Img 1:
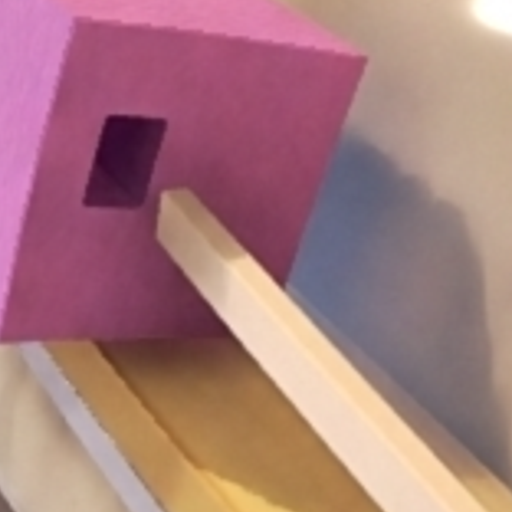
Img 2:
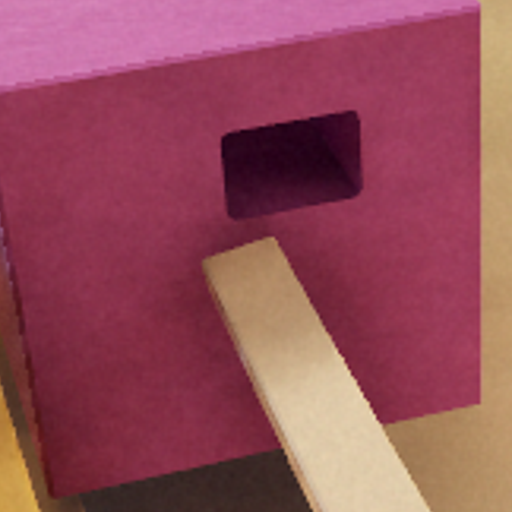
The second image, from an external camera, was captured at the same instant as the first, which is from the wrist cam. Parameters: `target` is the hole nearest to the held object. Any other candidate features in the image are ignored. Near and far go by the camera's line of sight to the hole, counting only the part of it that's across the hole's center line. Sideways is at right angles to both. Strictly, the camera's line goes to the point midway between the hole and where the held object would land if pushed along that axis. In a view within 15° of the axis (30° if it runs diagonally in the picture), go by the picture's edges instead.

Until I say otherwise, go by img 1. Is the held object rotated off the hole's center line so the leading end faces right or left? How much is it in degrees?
Right, 1°
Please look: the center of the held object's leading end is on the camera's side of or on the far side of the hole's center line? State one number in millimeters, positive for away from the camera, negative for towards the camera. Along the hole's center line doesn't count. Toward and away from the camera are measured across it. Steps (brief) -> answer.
Img 1: leading end at [172, 213], hole at [124, 162]
Img 2: leading end at [241, 265], hole at [293, 165]
Let g be the gap along the axis, d the offset away from img 1's camera, and s the offset to the right in img 1
s ≈ -0.3 mm
In img 1 it looks 7.9 mm out along the axis: 0.53 g + 0.85 d = 7.9
In img 2 it looks -7.2 mm across the axis (right is positive): -0.87 d + 0.5 s = -7.2
Solving: g = 1.9 mm, d = 8.1 mm
=> 8.1
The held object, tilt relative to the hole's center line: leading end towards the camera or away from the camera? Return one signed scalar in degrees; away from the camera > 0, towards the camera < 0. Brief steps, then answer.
Leading end at [172, 213]
50 mm back along its center line: [394, 447]
If it were straight, that would be at [413, 455]
The difference has a component of 18.8 px towards the camera
At about 7.68 px/mm, that's 18.8 / 7.68 = 2.4 mm
Its tail end leans asin(2.4 / 50) = 3° that way, so its leading end points away from the camera
=> 3
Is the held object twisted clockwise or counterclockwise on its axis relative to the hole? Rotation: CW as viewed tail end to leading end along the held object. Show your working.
Across its leading end, its midline runs from [158, 214] to [185, 212]
Matched to the hole, that would run from [158, 212] to [185, 214]
So it's rolled about 9° counterclockwise
=> Counterclockwise
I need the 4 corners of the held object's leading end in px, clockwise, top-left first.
[161, 189], [189, 187], [182, 236], [155, 239]
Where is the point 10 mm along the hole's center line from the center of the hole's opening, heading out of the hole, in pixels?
[160, 197]
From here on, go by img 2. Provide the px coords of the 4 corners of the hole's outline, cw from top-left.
[219, 134], [359, 108], [363, 196], [227, 222]
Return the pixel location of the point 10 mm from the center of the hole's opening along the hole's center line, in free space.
[332, 228]
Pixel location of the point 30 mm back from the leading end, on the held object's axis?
[371, 477]
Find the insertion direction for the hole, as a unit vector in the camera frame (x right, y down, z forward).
[-0.30, -0.54, 0.78]
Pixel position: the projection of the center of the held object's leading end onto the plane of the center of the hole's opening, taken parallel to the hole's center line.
[235, 253]
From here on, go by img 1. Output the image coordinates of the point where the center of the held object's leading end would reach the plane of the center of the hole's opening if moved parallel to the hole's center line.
[165, 206]
